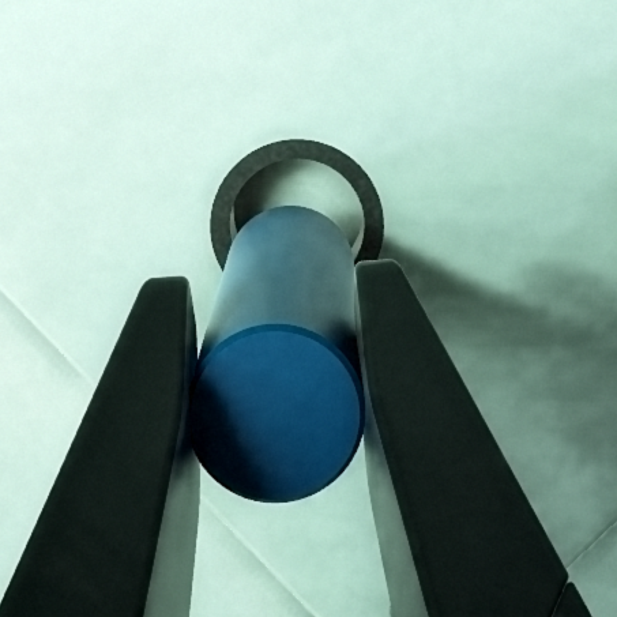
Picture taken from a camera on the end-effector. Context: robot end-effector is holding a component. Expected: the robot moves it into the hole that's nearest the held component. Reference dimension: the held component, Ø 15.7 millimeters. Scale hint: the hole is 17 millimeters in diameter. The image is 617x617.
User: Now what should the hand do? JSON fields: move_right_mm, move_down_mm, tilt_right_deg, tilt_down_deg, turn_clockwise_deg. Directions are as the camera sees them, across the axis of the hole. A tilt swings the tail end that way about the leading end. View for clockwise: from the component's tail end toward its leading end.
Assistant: {"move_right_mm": 0.7, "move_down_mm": -4.1, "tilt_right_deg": 0, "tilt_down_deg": 1, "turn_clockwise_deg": 0}

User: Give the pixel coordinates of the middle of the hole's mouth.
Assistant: (297, 225)

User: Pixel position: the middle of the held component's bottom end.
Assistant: (290, 268)

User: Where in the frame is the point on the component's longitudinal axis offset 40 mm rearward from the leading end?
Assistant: (279, 379)

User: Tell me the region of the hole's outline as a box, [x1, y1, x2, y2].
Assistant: [229, 158, 363, 292]

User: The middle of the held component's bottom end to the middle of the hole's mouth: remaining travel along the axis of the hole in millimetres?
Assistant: Can't tell exactly when looking along the axis: probably 0 to 18 mm. A look from the side would settle it.

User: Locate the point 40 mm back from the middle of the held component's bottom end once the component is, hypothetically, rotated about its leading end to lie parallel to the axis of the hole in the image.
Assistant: (278, 383)

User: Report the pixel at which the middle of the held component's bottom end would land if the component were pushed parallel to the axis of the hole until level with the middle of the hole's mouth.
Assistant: (291, 257)
